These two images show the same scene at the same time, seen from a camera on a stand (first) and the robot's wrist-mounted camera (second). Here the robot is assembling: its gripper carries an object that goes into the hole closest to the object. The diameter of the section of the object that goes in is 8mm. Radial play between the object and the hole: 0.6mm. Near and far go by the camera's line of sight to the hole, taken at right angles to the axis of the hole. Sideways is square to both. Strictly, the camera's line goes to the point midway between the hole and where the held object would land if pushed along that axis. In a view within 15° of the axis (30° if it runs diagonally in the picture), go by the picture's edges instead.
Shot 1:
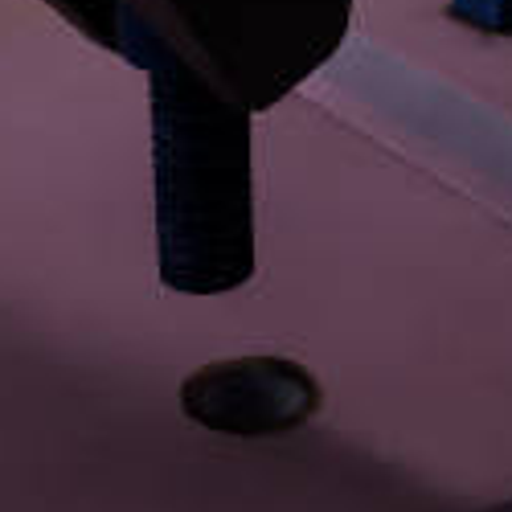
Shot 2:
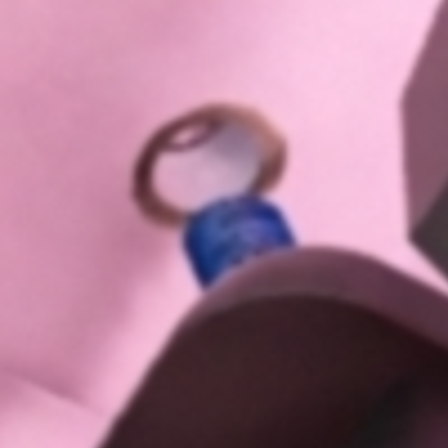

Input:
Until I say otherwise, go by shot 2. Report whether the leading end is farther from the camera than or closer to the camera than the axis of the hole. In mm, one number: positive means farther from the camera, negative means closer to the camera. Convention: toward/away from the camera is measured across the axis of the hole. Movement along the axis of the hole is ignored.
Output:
-3.7
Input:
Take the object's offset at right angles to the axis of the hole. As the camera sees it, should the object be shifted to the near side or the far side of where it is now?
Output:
the far side
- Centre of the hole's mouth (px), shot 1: (252, 394)
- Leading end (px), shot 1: (206, 271)
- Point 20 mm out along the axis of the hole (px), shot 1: (248, 187)
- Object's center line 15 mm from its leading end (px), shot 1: (200, 107)
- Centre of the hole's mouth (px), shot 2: (209, 169)
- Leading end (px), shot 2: (233, 233)
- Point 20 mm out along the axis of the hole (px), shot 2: (282, 324)
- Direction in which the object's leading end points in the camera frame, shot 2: [-0.24, -0.57, 0.78]
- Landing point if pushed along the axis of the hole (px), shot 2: (189, 139)
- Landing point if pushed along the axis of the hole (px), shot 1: (209, 398)
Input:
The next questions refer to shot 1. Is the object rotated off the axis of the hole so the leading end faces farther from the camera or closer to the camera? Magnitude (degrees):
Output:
Farther, 1°
